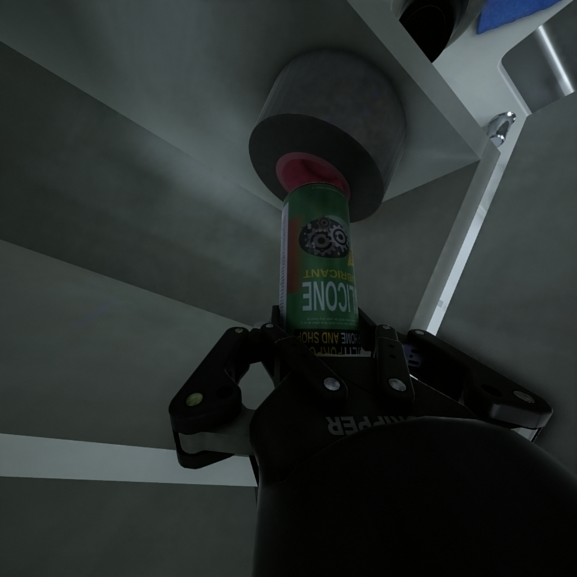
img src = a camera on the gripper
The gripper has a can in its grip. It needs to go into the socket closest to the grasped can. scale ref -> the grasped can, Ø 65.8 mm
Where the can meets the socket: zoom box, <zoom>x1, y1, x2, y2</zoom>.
<zoom>170, 40, 500, 370</zoom>
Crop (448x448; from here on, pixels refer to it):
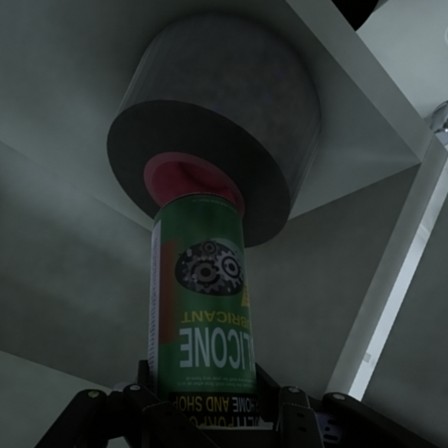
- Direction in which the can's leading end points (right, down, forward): [0.02, -0.96, 0.28]
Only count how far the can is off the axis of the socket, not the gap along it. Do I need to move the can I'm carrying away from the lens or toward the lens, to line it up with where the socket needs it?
I need to move it away from the lens.
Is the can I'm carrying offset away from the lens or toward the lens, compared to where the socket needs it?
It's offset toward the lens.
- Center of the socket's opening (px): [192, 198]
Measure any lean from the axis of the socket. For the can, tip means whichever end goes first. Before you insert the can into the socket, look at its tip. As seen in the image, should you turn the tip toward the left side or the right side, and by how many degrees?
The right side, 20 degrees
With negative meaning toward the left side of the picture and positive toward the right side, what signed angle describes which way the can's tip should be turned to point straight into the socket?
+20°
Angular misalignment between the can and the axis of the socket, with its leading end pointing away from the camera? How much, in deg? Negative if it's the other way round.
18
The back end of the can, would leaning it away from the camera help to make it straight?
Yes
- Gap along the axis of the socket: 20 mm
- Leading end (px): [195, 226]
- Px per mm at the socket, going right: 1.3
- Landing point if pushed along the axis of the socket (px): [206, 202]
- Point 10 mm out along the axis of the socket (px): [187, 210]
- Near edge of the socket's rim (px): [204, 168]
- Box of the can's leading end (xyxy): [153, 190, 240, 252]
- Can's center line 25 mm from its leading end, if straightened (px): [182, 256]
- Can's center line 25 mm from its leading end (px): [196, 255]
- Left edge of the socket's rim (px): [151, 178]
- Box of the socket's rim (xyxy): [151, 161, 235, 226]
